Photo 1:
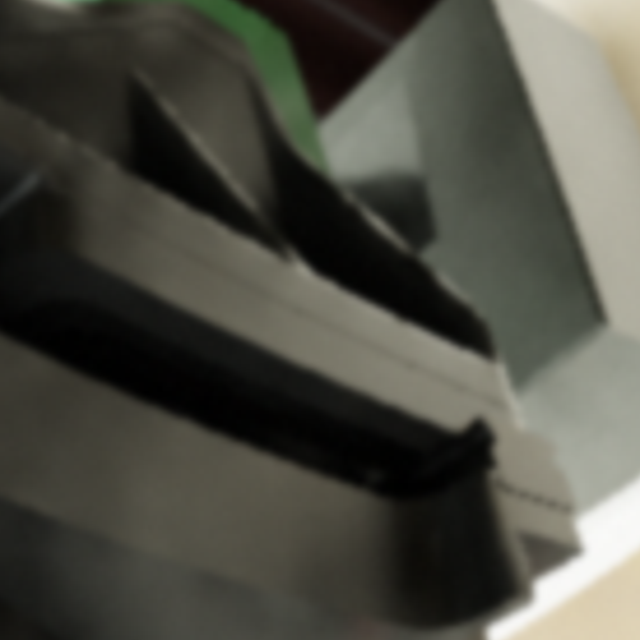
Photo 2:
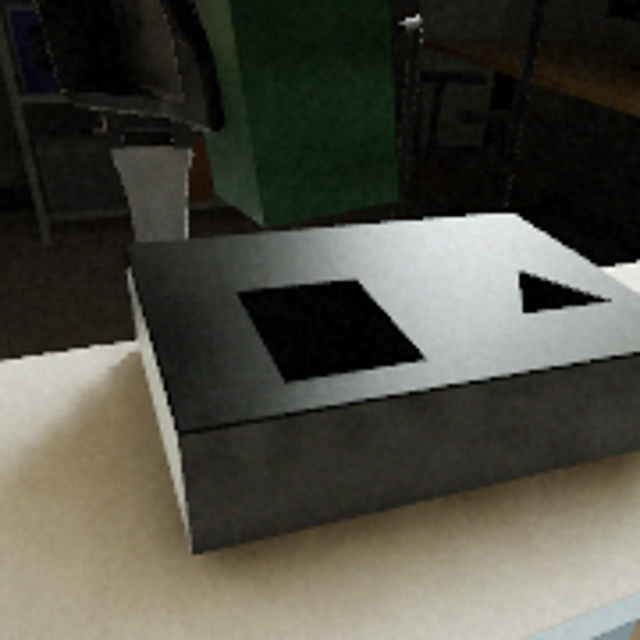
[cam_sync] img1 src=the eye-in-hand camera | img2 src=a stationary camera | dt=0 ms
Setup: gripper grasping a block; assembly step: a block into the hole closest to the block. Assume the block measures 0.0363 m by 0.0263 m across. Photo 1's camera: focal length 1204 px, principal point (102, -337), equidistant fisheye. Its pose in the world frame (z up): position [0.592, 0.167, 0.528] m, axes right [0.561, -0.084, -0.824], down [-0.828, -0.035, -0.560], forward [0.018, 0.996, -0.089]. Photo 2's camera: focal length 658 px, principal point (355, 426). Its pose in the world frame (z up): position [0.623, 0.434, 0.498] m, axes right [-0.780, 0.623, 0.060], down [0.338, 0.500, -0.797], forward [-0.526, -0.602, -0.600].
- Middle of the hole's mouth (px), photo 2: (325, 323)
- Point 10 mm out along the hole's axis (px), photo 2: (327, 280)
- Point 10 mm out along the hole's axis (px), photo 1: (307, 184)
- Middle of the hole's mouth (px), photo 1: (356, 210)
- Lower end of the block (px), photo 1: (247, 165)
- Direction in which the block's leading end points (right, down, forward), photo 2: [0.09, 0.85, 0.52]
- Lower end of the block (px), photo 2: (299, 197)
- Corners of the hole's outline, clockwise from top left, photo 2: (235, 291), (356, 278), (428, 360), (285, 383)
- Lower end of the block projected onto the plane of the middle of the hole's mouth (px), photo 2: (298, 307)
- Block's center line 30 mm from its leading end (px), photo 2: (277, 23)
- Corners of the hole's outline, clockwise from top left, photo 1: (291, 186), (402, 77), (437, 237), (301, 351)

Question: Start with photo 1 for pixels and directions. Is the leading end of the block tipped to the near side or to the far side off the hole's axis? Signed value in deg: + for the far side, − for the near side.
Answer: +10

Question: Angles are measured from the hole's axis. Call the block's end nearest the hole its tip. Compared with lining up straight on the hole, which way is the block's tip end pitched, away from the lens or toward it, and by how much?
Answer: Away from the lens, 10°
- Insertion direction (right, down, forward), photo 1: [0.82, 0.56, 0.09]
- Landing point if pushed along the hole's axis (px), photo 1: (375, 233)

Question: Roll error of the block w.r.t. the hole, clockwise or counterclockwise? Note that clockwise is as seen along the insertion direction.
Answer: Counterclockwise

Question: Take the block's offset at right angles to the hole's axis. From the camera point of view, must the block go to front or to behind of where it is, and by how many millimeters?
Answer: To behind, 9 mm

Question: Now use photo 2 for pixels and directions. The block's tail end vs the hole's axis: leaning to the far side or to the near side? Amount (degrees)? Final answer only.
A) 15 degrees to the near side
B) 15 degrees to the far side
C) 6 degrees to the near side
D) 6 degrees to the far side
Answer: D

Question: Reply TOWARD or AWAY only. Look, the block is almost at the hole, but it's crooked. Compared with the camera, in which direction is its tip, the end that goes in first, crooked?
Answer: TOWARD
